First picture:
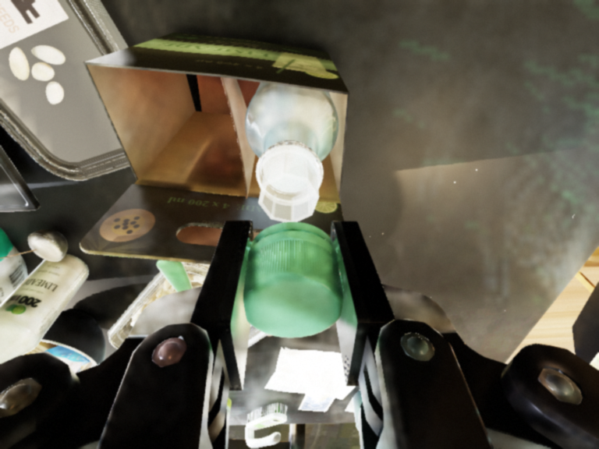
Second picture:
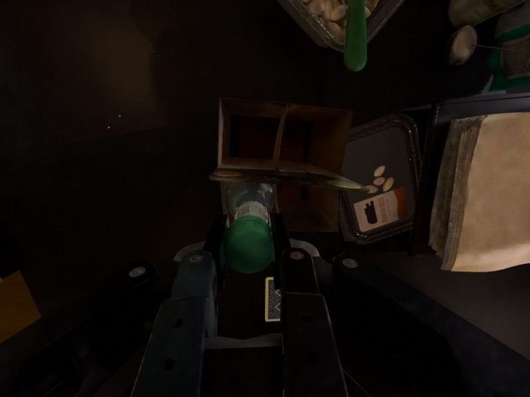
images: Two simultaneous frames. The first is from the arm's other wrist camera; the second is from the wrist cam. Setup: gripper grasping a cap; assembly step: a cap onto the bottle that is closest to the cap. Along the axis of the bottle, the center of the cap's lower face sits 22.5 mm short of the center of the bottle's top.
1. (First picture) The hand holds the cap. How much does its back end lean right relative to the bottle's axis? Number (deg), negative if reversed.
1
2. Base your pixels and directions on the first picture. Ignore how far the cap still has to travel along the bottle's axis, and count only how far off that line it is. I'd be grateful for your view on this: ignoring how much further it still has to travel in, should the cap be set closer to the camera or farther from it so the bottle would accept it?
closer
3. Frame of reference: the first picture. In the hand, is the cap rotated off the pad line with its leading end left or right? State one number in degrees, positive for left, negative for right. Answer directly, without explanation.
0
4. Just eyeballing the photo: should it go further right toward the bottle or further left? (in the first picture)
It should go further left.
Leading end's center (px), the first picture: [292, 255]
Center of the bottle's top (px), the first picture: [288, 199]
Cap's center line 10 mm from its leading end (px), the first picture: [292, 282]
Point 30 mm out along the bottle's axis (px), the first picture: [285, 263]
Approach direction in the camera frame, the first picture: [0.00, -0.62, 0.79]
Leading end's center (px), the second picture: [249, 235]
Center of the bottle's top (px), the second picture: [251, 226]
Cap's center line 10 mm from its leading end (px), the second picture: [249, 243]
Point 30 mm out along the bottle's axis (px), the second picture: [253, 248]
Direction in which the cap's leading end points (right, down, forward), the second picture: [-0.06, -0.28, 0.96]
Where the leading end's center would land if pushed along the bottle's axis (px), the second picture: [249, 220]
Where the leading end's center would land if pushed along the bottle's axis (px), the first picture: [293, 210]
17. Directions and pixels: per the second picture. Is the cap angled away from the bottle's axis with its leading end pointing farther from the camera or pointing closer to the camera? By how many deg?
0 degrees
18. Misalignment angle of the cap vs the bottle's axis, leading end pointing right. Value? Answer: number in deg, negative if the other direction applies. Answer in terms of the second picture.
1
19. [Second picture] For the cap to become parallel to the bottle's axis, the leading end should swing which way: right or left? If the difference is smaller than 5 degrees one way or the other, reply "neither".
neither
